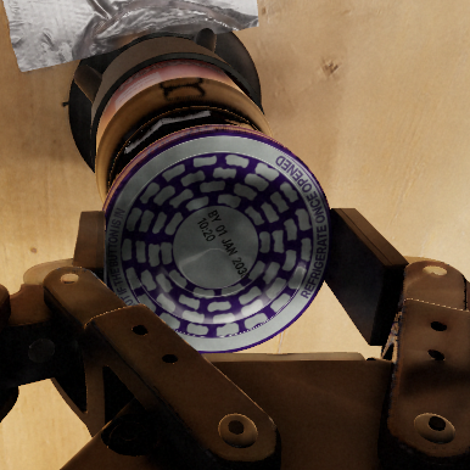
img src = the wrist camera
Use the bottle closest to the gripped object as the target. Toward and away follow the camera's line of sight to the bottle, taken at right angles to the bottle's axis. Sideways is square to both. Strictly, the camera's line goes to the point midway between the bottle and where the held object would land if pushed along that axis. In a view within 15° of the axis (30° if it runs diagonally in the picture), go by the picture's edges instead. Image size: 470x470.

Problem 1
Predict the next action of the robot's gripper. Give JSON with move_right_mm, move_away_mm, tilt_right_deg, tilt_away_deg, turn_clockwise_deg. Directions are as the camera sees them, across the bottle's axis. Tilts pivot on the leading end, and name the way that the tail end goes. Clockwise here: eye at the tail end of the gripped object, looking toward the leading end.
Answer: {"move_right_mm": -0.2, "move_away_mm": 1.5, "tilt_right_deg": -4, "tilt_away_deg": 10, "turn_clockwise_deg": 0}
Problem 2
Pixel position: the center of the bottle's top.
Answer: (197, 202)
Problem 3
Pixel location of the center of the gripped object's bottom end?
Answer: (211, 240)
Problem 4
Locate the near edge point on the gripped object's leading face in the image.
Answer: (172, 132)
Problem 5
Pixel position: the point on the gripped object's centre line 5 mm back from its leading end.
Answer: (214, 245)
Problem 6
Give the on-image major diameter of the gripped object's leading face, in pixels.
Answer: 232 px
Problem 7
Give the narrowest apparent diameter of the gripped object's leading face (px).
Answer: 217 px
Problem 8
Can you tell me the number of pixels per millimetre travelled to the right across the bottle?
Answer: 2.9
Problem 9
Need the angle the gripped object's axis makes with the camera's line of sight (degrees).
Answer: 19°
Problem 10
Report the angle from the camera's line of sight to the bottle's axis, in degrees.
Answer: 24°
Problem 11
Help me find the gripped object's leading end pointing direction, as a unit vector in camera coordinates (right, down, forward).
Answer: [-0.01, -0.30, 0.96]
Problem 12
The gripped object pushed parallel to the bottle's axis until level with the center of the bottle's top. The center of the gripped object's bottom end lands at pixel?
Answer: (196, 198)
